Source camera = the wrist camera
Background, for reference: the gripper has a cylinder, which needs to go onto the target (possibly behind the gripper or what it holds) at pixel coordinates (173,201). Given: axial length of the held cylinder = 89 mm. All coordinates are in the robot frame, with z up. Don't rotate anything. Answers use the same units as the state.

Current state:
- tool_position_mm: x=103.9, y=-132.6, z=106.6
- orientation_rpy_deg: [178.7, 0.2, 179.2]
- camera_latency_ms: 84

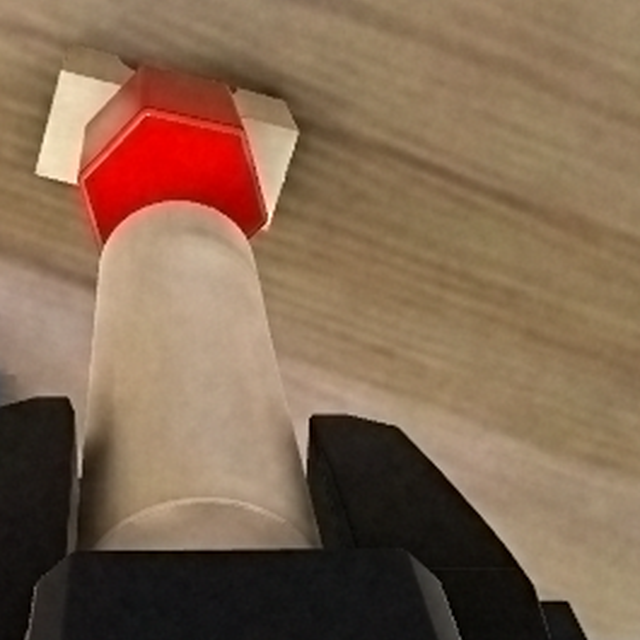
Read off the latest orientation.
[178.7, 0.2, 179.2]
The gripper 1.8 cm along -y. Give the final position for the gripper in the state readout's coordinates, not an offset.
x=103.9, y=-150.6, z=106.6
